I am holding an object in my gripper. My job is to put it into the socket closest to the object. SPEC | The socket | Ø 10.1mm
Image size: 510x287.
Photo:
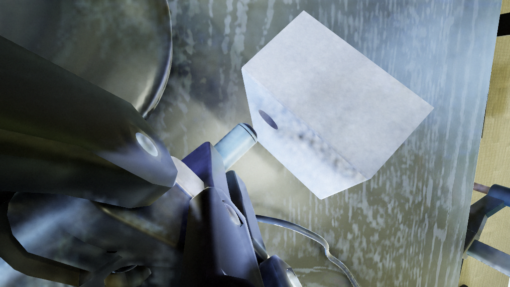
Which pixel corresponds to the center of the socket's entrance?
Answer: (268, 119)
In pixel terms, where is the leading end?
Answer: (252, 128)
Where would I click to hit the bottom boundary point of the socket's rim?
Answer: (277, 129)
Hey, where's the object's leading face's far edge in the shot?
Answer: (250, 130)
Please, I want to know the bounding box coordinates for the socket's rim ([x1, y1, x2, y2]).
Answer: [258, 109, 277, 129]
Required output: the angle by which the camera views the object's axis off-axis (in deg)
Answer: 76
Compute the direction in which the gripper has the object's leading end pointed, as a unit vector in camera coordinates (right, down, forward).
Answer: [0.71, -0.67, 0.21]
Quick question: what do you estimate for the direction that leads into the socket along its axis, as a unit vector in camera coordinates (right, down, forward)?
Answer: [0.70, -0.70, 0.15]
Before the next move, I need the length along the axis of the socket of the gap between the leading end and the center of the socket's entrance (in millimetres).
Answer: 7.5
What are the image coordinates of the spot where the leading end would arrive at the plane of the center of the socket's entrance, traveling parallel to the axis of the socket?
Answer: (266, 114)
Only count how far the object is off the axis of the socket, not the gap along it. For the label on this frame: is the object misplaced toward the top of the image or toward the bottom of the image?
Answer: Top
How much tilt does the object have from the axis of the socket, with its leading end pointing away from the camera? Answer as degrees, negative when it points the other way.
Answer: 3
